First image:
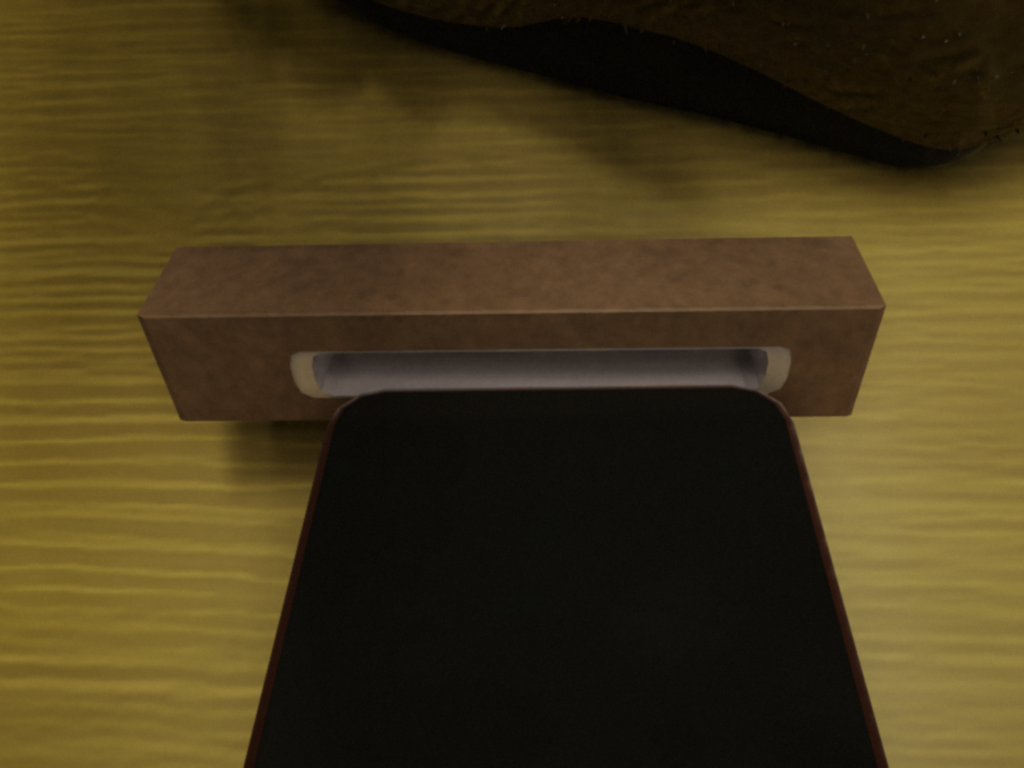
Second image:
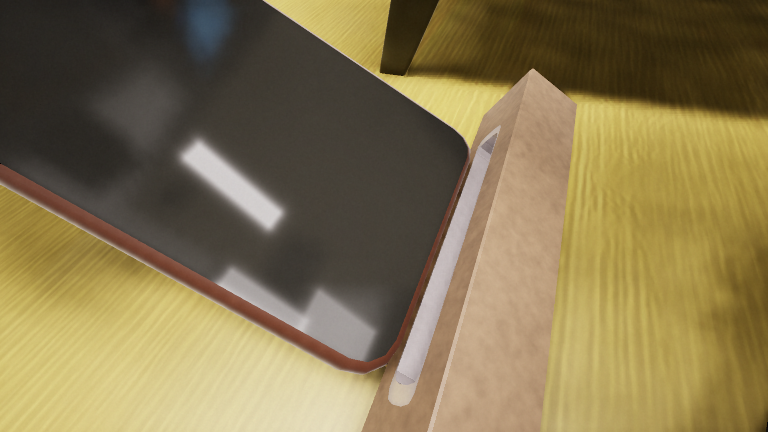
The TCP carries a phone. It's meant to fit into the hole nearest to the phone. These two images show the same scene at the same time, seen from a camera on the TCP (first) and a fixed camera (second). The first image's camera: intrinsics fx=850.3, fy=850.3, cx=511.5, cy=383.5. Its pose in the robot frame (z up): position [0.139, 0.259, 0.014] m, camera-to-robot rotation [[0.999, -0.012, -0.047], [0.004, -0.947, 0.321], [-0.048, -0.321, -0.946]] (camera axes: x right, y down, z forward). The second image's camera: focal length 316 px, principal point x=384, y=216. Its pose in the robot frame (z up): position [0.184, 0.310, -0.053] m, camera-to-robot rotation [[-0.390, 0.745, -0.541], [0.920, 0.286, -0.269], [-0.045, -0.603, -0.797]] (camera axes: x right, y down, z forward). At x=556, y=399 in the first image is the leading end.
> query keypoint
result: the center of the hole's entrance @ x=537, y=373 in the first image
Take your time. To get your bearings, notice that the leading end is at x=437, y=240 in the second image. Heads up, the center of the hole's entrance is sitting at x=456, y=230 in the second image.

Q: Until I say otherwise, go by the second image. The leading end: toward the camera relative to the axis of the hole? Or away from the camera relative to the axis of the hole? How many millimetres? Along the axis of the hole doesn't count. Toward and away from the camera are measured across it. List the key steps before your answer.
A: The second image: leading end at x=437, y=240, hole at x=456, y=230
The first image: leading end at x=556, y=399, hole at x=537, y=373
Let g be the gap along the axis, d the offset away from the second image's camera, and s the offset downward in the second image
s ≈ 4.7 mm
In the second image it looks 2.5 mm out along the axis: 0.93 g + 0.36 d - 0.01 s = 2.5
In the first image it looks 3.2 mm across the axis (right is positive): -0.58 d + 0.82 s = 3.2
Solving: g = 2.3 mm, d = 1.1 mm
Answer: Away, 1.1 mm
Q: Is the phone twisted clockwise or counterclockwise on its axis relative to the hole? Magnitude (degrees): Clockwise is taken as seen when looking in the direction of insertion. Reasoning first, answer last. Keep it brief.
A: Across its leading end, its midline runs from x=387, y=369 to x=468, y=158
Matched to the hole, that would run from x=387, y=369 to x=469, y=157
So it's rolled about 1° counterclockwise
Answer: Counterclockwise, 1°
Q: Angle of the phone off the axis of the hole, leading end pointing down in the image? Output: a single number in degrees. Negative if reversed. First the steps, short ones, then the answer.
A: Leading end at x=437, y=240
50 mm back along its center line: x=263, y=132
If it were straight, that would be at x=264, y=125
The difference has a component of 6.5 px down in the image
At about 4.26 px/mm, that's 6.5 / 4.26 = 1.5 mm
Its rear end leans asin(1.5 / 50) = 2° that way, so its leading end points up in the image
Answer: -2
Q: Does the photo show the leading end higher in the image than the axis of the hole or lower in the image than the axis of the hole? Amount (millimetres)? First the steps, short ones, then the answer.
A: Leading end at x=437, y=240, hole at x=456, y=230
Gap along the axis ≈ 2.3 mm
Pushed straight in, it lands at x=444, y=245
Its miss has a component of 18.7 px down in the image
Scale that way ≈ 3.95 px/mm
Offset = 18.7 / 3.95 = 4.7 mm
Answer: Lower, 4.7 mm
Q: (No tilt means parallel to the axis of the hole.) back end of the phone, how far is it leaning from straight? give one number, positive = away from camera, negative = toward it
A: +3°
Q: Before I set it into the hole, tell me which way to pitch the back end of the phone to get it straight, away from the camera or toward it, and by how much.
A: Toward the camera by 3°
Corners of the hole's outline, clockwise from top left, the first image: x=308, y=353, x=771, y=348, x=761, y=392, x=319, y=396
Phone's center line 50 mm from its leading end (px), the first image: x=559, y=688
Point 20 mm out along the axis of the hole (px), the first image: x=537, y=462
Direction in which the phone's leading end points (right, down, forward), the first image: [0.03, -0.71, 0.70]
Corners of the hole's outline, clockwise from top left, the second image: x=478, y=147, x=498, y=130, x=415, y=386, x=392, y=383
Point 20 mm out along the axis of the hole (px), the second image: x=391, y=186
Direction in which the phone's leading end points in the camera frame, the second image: [0.84, 0.52, 0.10]
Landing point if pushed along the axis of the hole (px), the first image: x=556, y=389
